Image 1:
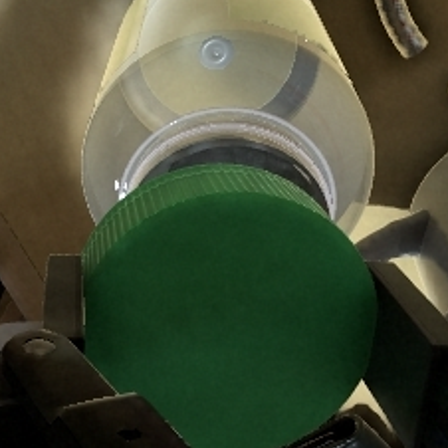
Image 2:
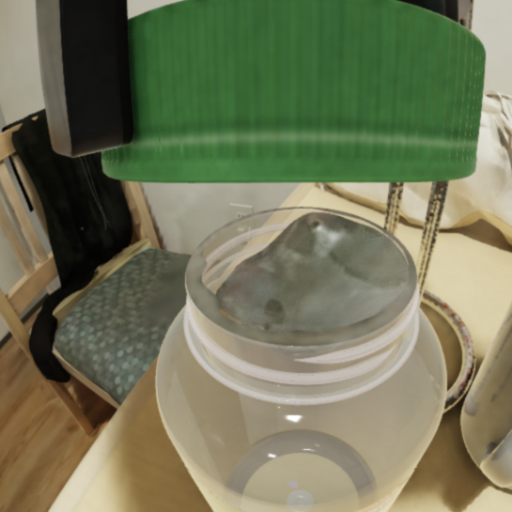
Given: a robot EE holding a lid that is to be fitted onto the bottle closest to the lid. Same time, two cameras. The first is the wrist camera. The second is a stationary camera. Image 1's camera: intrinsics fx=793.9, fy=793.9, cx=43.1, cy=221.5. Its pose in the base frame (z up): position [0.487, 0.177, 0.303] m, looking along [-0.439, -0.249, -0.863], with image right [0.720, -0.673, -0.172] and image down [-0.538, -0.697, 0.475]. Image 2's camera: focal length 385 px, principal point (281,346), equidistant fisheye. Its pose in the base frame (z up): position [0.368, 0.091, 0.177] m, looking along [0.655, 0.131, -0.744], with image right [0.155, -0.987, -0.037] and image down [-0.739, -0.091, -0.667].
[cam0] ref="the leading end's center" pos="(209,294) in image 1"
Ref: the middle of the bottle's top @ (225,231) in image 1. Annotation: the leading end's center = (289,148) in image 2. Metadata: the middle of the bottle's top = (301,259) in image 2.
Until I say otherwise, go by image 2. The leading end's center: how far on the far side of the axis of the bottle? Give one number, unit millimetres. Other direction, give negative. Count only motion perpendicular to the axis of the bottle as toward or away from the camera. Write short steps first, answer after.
Image 2: leading end at (289,148), bottle at (301,259)
Image 1: leading end at (209,294), bottle at (225,231)
Let g be the gap along the axis, d the offset away from image 2's camera, and s the offset to the right in image 2
s ≈ -1.8 mm
In image 2 it looks 18.7 mm out along the axis: 0.82 g + 0.58 d + 0.01 s = 18.7
In image 1 it looks 13.5 mm out along the axis: 0.49 g - 0.58 d + 0.65 s = 13.5
Solving: g = 25.5 mm, d = -3.8 mm
Answer: -3.8

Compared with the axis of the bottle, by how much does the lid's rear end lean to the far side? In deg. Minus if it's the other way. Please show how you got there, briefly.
Leading end at (289,148)
10 mm back along its center line: (288,89)
If it were straight, that would be at (287,89)
The difference has a component of 2.2 px to the far side
At about 1.03 px/mm, that's 2.2 / 1.03 = 2.1 mm
Its rear end leans asin(2.1 / 10) = 12° that way, so its leading end points to the near side
Answer: 12

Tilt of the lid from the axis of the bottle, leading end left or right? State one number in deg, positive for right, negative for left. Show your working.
Leading end at (289,148)
10 mm back along its center line: (288,89)
If it were straight, that would be at (287,89)
The difference has a component of 1.3 px right
At about 6.49 px/mm, that's 1.3 / 6.49 = 0.2 mm
Its rear end leans asin(0.2 / 10) = 1° that way, so its leading end points left
Answer: -1
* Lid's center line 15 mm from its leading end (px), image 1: (223,326)
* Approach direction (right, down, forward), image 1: [0.17, -0.47, 0.86]
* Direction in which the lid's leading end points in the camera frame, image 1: [0.02, -0.35, 0.94]
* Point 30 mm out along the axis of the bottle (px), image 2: (299,117)
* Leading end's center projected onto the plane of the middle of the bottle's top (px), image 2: (292,270)
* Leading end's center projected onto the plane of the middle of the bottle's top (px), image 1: (208,236)
